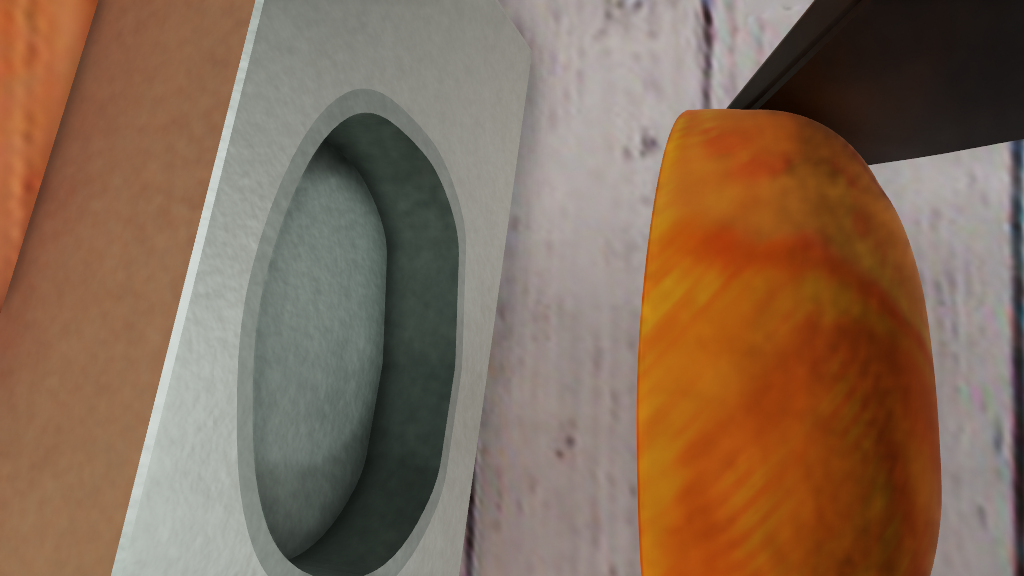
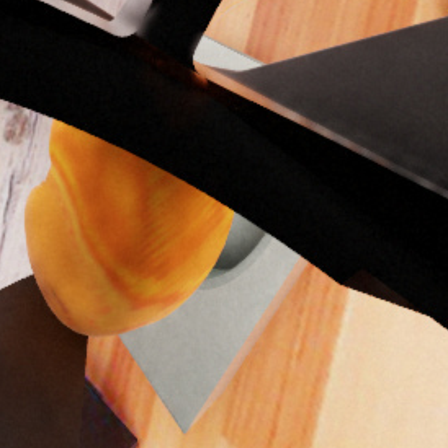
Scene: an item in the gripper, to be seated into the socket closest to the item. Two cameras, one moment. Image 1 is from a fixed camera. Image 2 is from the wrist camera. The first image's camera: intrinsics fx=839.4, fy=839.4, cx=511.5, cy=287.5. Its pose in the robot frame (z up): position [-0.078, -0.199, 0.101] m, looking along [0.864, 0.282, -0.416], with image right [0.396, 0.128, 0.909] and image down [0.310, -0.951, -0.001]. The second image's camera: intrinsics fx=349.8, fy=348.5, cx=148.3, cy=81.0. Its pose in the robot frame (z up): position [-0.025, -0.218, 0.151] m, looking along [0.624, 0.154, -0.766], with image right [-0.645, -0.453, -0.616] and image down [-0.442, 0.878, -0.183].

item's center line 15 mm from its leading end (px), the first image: (829, 394)
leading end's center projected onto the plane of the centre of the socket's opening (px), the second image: (230, 181)
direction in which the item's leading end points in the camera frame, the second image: [0.61, 0.16, 0.77]
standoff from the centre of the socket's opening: 49 mm
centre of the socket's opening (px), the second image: (207, 183)
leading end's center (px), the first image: (691, 391)
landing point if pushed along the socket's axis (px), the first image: (340, 373)
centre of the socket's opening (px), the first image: (374, 342)
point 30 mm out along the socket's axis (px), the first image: (561, 348)
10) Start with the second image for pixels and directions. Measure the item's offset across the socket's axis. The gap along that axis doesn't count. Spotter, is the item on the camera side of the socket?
Yes
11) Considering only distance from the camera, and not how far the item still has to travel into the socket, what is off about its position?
It is too close to the camera
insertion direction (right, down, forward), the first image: [-0.91, 0.00, 0.42]
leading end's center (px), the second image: (143, 188)
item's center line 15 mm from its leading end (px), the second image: (100, 194)
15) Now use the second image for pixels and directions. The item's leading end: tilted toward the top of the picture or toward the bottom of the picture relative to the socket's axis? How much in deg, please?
2° up
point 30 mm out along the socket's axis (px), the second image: (159, 187)
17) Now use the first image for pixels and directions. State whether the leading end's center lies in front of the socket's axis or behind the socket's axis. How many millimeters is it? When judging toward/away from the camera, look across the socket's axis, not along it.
8 mm in front
